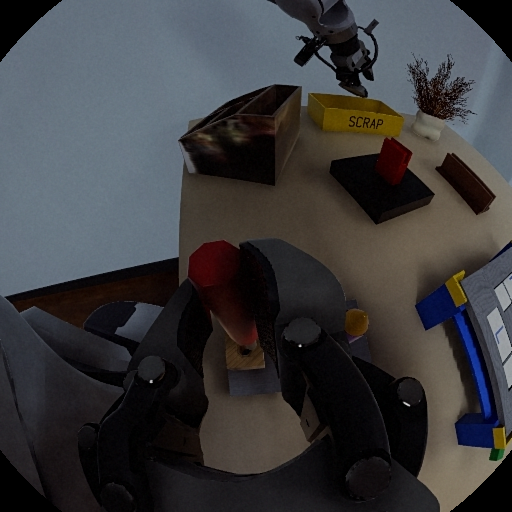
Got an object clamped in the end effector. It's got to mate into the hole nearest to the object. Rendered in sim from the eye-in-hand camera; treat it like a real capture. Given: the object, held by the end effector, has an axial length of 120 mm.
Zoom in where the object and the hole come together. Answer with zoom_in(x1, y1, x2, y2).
zoom_in(200, 290, 300, 390)
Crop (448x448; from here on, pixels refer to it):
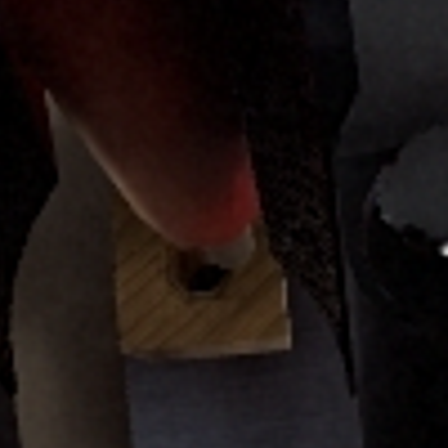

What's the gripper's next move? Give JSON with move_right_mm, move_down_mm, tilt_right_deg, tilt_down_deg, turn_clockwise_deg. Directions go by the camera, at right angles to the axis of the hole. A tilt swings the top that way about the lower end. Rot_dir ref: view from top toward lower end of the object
{"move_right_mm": -6.3, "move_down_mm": 3.1, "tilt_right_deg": 2, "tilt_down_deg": 3, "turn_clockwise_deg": 0}
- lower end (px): (230, 246)
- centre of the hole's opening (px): (196, 264)
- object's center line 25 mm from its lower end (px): (214, 212)
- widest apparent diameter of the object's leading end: 48 px
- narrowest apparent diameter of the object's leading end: 45 px
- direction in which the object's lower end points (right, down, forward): [0.08, 0.58, 0.81]

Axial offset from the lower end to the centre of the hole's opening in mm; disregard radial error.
Can't tell exactly from nearly end-on: about 0 to 6 mm. A side view would help.
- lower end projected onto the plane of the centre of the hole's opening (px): (231, 248)
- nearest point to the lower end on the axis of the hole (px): (195, 263)
